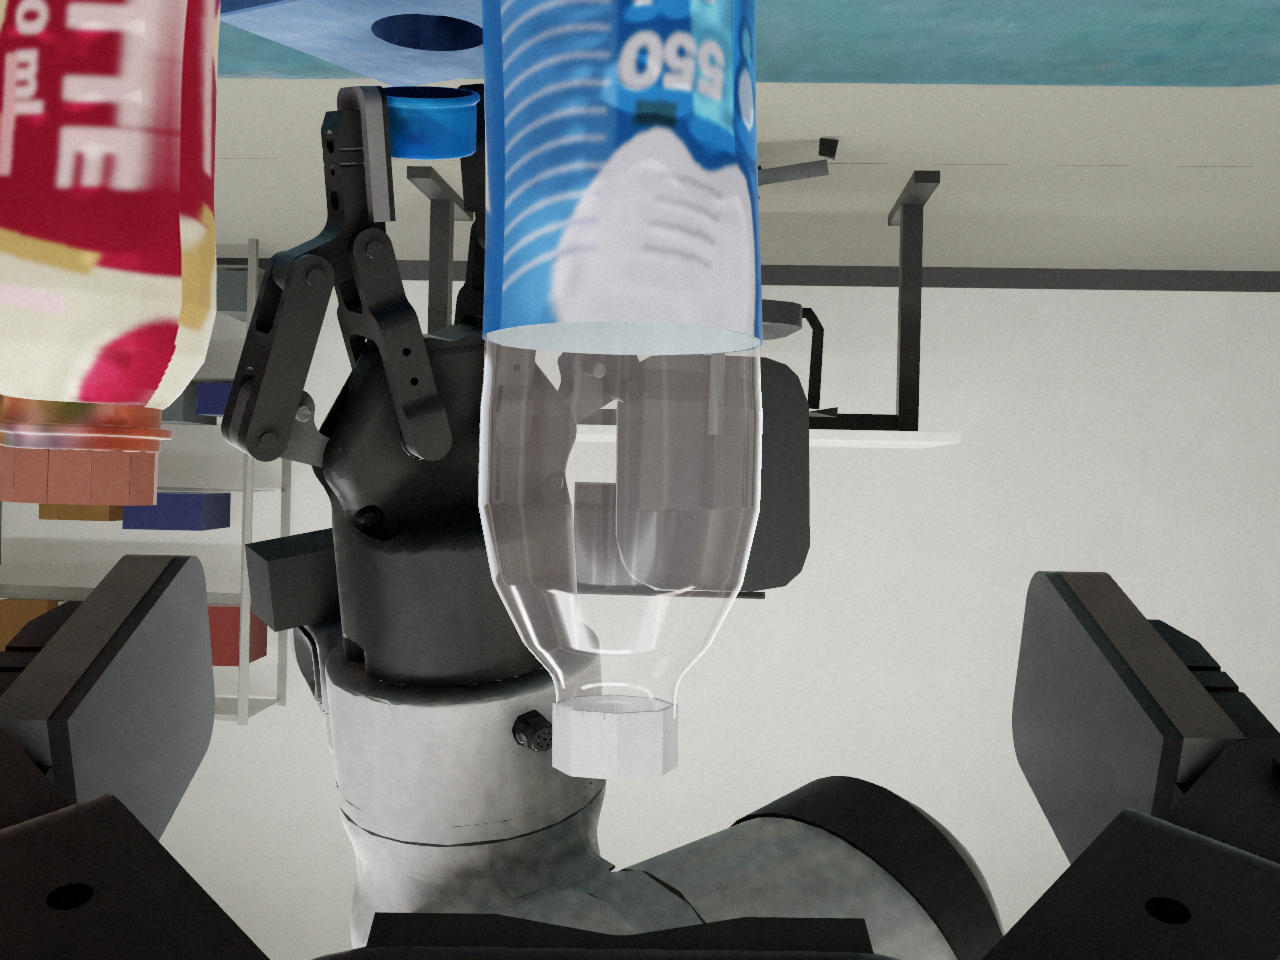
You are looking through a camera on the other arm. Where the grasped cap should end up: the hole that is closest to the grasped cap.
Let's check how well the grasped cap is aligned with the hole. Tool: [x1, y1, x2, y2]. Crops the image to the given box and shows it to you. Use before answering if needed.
[310, 0, 540, 230]
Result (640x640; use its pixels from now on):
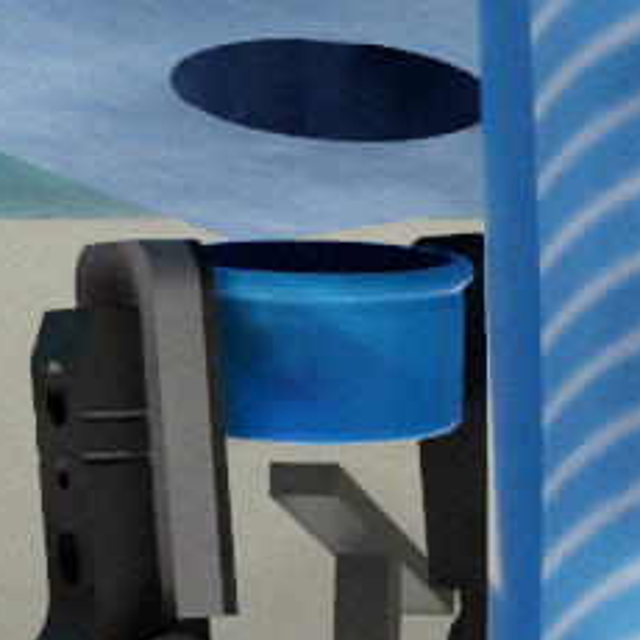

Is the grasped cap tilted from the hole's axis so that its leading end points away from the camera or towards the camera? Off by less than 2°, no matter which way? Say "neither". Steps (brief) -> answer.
If it were straight, the grasped cap would be seen about 75° from end-on
It's seen about 95° from end-on
Its tail end leans 95 - 75 = 20° away from the camera, so its leading end points towards the camera
So: towards

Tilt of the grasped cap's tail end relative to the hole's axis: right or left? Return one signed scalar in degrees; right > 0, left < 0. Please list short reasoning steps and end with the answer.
Leading end at (317, 253)
10 mm back along its center line: (318, 351)
If it were straight, that would be at (315, 349)
The difference has a component of 3.7 px right
At about 9.64 px/mm, that's 3.7 / 9.64 = 0.4 mm
Its tail end leans asin(0.4 / 10) = 2° that way, so its leading end points left
So: 2

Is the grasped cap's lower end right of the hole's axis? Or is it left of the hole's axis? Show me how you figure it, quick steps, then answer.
Leading end at (317, 253), hole at (333, 92)
Gap along the axis ≈ 16.2 mm
Pushed straight in, it lands at (320, 98)
Its miss has a component of 13.0 px left
Scale that way ≈ 9.71 px/mm
Offset = 13.0 / 9.71 = 1.3 mm
So: left

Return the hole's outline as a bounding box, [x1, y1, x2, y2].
[169, 38, 495, 142]

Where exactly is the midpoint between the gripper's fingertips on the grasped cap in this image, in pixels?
(316, 306)

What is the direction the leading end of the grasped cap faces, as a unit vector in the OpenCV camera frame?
[0.04, -0.94, -0.35]
